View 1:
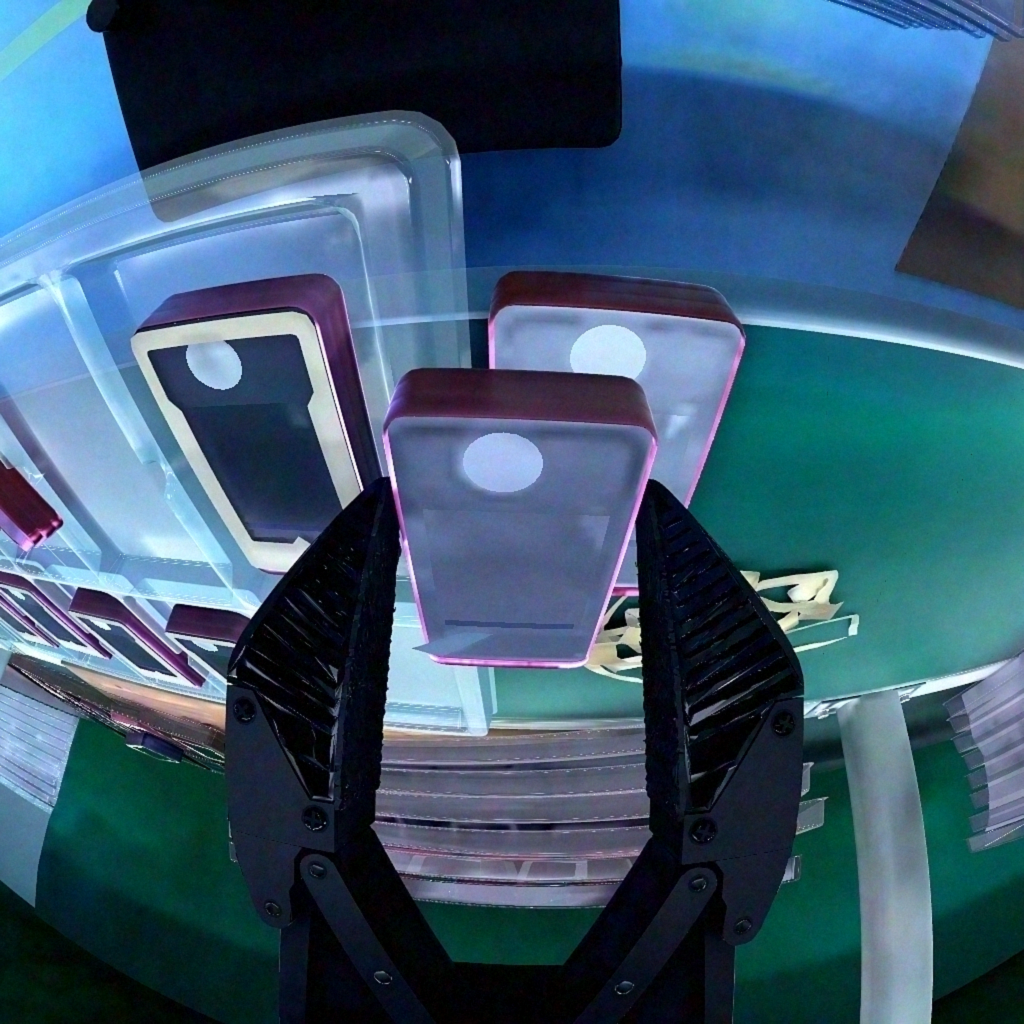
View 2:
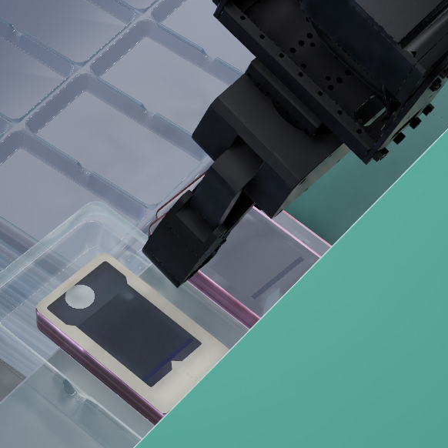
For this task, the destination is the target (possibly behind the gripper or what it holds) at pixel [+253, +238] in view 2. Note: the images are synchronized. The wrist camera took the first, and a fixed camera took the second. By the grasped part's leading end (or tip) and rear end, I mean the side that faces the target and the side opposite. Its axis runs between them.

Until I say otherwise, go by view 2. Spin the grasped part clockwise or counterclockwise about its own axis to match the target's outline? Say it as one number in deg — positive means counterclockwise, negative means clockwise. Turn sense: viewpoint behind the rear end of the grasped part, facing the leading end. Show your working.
Across its leading end, its midline runs from (179, 221) to (325, 333)
Matched to the target, that would run from (179, 221) to (325, 333)
So it's rolled about 0°
Answer: 0
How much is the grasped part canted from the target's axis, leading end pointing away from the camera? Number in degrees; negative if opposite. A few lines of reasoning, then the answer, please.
If it were straight, the grasped part would be seen about 36° from end-on
It's seen about 38° from end-on
Its rear end leans 38 - 36 = 2° away from the camera, so its leading end points towards the camera
Answer: -2
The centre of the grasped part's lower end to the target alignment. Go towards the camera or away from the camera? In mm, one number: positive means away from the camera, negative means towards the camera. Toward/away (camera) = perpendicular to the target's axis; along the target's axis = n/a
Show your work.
View 2: leading end at (251, 276), target at (253, 238)
View 1: leading end at (513, 538), target at (596, 491)
Let g be the gap along the axis, d the offset away from view 2's camera, and s the offset to the right in view 2
s ≈ -0.5 mm
In view 2 it looks -19.9 mm out along the axis: 0.61 g + 0.8 d = -19.9
In view 1 it looks 10.6 mm out along the axis: 0.74 g - 0.34 d + 0.59 s = 10.6
Solving: g = 2.4 mm, d = -26.7 mm
Answer: 26.7
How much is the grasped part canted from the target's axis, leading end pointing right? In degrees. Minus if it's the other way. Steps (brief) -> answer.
Leading end at (251, 276)
10 mm back along its center line: (251, 264)
If it were straight, that would be at (251, 265)
The difference has a component of 0.3 px left
At about 1.92 px/mm, that's 0.3 / 1.92 = 0.2 mm
Its rear end leans asin(0.2 / 10) = 1° that way, so its leading end points right
Answer: 1
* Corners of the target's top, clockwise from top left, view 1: (492, 298), (760, 327), (648, 597), (491, 591)
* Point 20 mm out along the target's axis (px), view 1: (602, 555)
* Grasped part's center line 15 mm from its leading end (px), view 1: (512, 583)
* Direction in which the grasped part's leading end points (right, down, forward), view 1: [0.02, -0.74, 0.68]
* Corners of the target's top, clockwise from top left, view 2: (151, 213), (221, 160), (356, 264), (287, 322)
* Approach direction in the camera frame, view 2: [-0.08, 0.62, 0.78]
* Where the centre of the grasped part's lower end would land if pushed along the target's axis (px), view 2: (251, 279)
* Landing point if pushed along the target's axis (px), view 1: (514, 531)
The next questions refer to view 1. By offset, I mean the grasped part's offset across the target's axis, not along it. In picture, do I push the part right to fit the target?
Yes
